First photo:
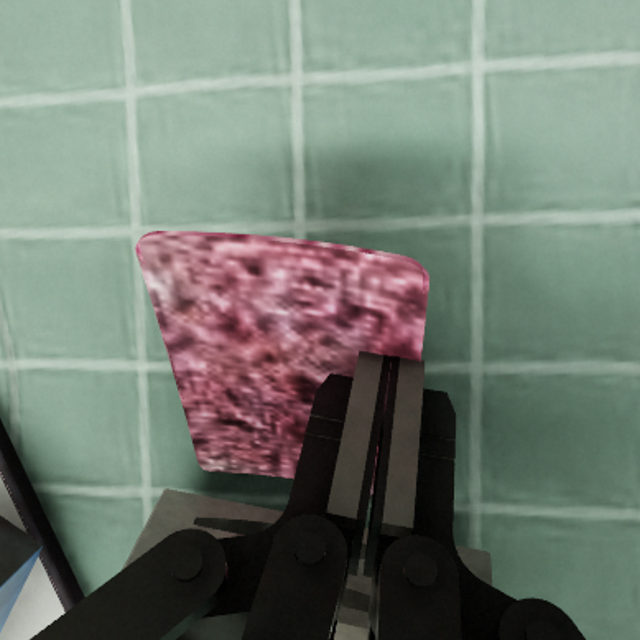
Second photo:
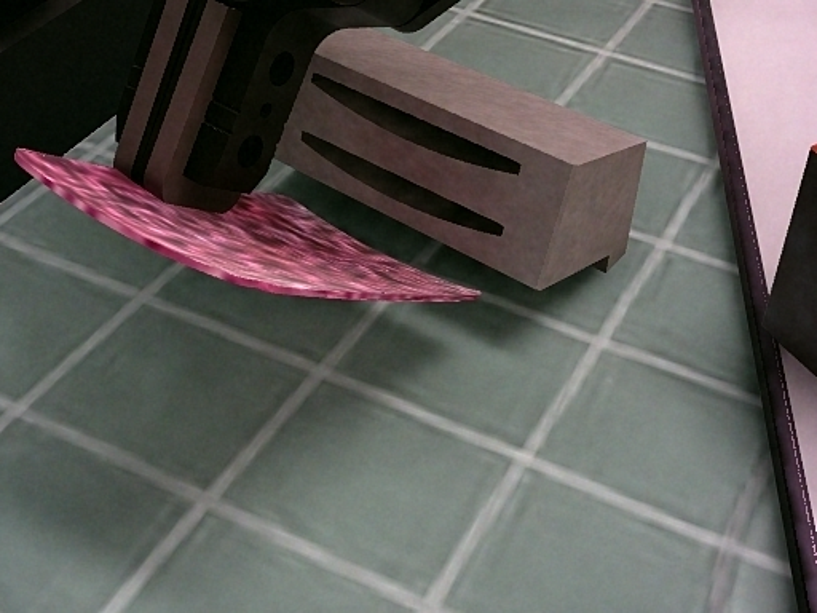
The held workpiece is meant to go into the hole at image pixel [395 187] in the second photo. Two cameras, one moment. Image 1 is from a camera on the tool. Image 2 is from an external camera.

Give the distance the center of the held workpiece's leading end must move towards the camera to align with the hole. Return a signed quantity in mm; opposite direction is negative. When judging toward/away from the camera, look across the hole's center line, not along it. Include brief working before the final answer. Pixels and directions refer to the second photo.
The second photo: leading end at [380, 250], hole at [395, 187]
The first photo: leading end at [301, 481], hole at [303, 537]
Let g be the gap along the axis, d the offset away from the second photo's camera, and s the offset downward in the second photo
s ≈ 12.1 mm
In the second photo it looks 7.2 mm out along the axis: 0.61 g + 0.79 d - 0.03 s = 7.2
In the first photo it looks -1.9 mm across the axis (right is positive): 0.86 d - 0.51 s = -1.9
Solving: g = 6.0 mm, d = 5.0 mm
Answer: 5.0

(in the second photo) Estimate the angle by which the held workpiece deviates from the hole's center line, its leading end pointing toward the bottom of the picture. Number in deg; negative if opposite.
13

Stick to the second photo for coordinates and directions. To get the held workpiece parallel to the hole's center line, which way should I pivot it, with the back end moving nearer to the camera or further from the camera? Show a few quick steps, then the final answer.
Leading end at [380, 250]
50 mm back along its center line: [252, 235]
If it were straight, that would be at [221, 309]
The difference has a component of 42.8 px nearer to the camera
At about 3.75 px/mm, that's 42.8 / 3.75 = 11.4 mm
Its back end leans asin(11.4 / 50) = 13° that way, so its leading end points further from the camera
Answer: further
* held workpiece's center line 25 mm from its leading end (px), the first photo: [295, 429]
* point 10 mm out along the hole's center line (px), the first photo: [306, 508]
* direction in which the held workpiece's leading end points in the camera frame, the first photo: [0.04, 0.73, 0.69]
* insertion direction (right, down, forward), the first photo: [-0.06, 0.90, 0.43]
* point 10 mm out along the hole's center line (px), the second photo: [368, 195]
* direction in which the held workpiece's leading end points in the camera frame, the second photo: [0.45, 0.01, 0.90]
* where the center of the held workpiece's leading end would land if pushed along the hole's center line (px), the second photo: [396, 244]
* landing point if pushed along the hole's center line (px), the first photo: [299, 498]
